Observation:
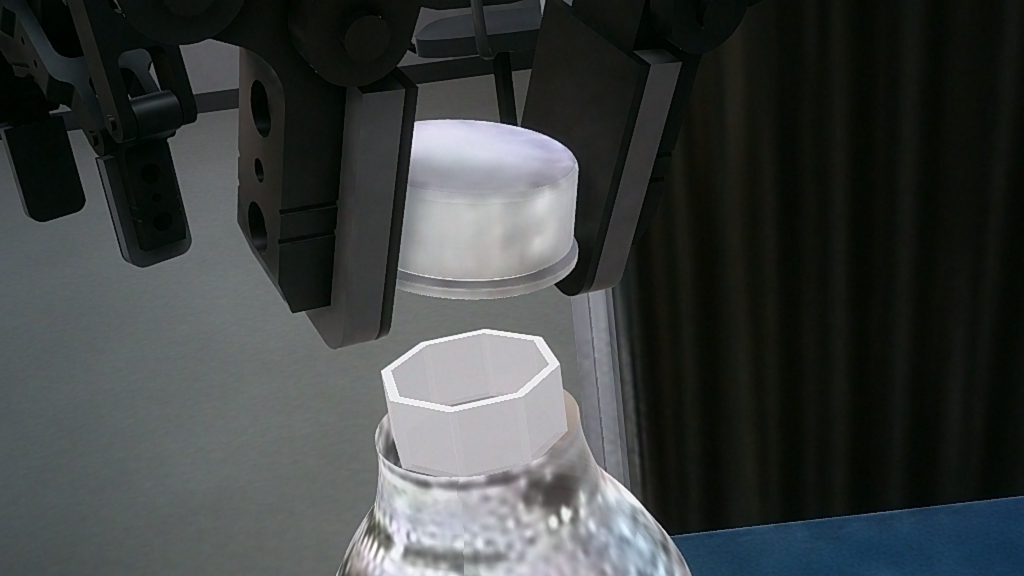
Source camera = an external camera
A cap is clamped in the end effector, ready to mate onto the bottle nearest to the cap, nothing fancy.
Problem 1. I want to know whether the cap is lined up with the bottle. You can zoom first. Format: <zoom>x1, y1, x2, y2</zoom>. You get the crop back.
<zoom>290, 150, 700, 560</zoom>
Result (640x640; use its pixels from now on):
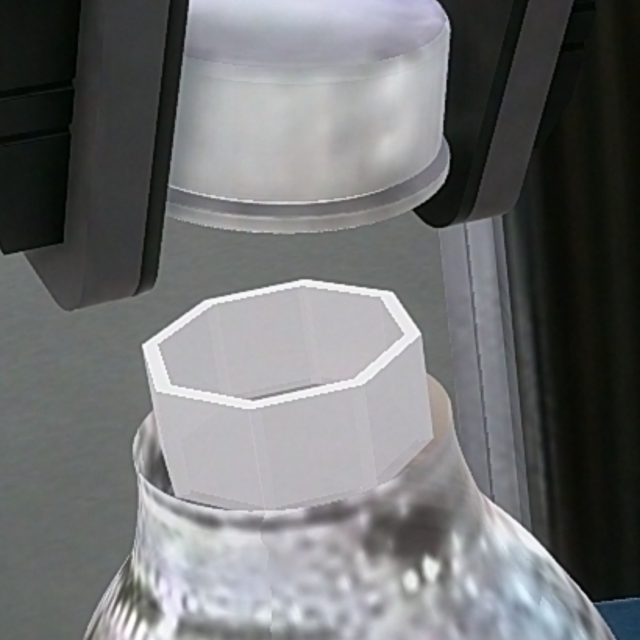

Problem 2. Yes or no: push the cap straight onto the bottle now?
No. Swing the cap's tail end 10° to the left and 5° further from the camera, pivoting on its leading end. Shift the cap 1.6 mm to the left. Then guide it straight on.
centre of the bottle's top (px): x=279, y=339
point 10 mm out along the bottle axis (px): x=263, y=238
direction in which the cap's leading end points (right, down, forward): [-0.06, 0.90, 0.43]
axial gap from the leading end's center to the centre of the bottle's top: 17.4 mm
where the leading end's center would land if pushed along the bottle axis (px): x=296, y=332
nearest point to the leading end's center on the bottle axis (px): x=251, y=160
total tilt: 11°
